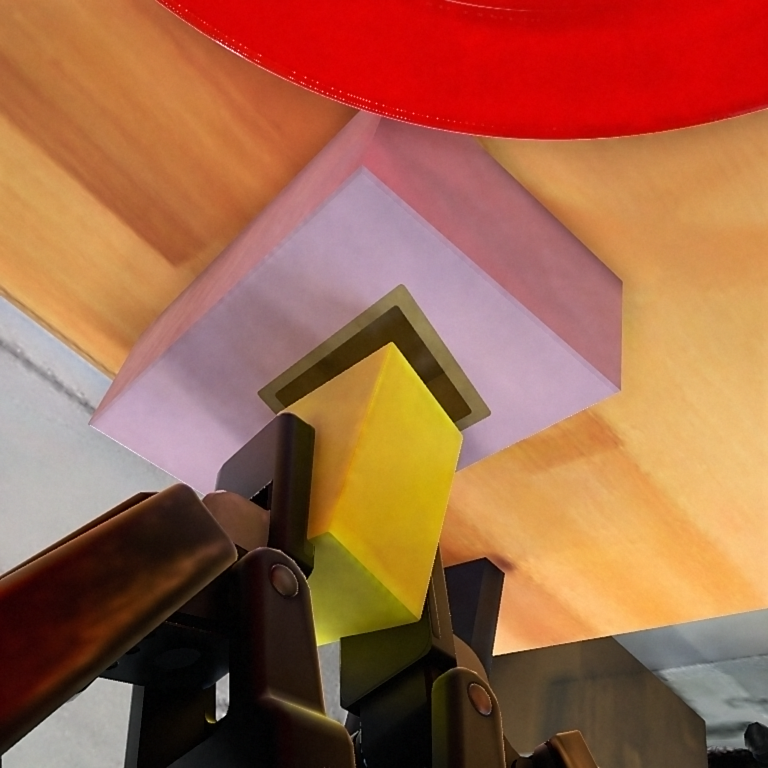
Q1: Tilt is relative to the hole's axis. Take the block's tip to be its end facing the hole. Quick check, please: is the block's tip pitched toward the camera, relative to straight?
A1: Yes

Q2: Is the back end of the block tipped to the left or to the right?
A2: left

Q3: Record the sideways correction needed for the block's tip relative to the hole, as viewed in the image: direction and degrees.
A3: Left, 2°

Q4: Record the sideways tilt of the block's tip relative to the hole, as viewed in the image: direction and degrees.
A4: Right, 2°

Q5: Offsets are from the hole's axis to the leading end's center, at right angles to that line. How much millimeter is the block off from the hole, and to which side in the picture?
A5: 0.7 mm to the right

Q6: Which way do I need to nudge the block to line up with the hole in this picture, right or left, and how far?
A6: Left, 0.7 mm

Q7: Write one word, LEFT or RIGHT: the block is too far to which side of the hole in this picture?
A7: RIGHT
